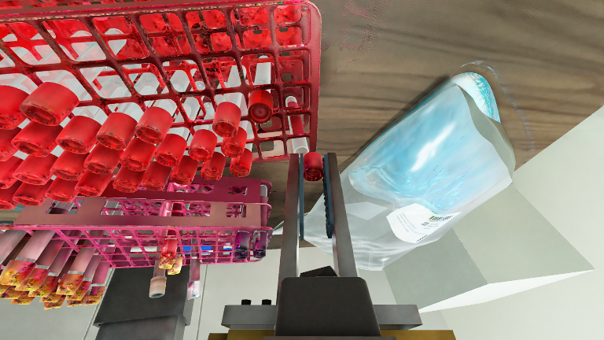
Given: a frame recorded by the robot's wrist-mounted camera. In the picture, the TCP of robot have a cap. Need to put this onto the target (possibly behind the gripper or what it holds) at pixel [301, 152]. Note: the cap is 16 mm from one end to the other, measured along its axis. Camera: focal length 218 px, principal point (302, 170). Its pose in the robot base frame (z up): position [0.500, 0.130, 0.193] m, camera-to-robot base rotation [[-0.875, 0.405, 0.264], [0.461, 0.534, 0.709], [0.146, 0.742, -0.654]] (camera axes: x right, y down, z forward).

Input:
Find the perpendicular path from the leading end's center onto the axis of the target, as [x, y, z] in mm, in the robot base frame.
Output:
[5.5, -5.6, 0.0]
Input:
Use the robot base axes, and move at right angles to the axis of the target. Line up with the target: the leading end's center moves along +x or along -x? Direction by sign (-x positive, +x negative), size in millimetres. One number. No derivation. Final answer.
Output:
-5.5
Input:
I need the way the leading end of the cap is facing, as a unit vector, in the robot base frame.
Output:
[-0.13, 0.07, -0.99]
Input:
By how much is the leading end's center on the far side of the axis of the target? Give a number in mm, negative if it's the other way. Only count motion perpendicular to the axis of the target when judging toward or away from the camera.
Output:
3.7
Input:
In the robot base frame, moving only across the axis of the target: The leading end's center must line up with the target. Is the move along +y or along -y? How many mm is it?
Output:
5.6 mm -y
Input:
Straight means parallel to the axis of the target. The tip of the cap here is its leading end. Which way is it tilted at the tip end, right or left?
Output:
right
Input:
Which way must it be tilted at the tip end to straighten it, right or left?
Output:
left
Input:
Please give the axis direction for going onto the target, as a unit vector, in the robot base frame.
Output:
[0.00, 0.00, -1.00]
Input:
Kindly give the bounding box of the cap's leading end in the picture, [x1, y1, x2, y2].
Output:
[302, 151, 322, 165]
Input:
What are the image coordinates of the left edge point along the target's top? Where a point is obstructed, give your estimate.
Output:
(293, 153)
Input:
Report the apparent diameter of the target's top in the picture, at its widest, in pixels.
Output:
15
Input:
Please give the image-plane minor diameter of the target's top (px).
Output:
11
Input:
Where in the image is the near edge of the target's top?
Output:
(300, 146)
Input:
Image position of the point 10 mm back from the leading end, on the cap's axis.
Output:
(312, 168)
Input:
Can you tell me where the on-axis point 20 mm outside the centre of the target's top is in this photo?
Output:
(305, 172)
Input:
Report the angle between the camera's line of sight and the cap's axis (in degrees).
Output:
46
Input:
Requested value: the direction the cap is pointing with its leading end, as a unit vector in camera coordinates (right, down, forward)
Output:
[0.00, -0.75, 0.66]
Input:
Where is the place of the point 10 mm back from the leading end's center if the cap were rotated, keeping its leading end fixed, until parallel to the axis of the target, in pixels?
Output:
(315, 168)
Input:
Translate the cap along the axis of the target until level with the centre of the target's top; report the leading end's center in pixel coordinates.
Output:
(311, 153)
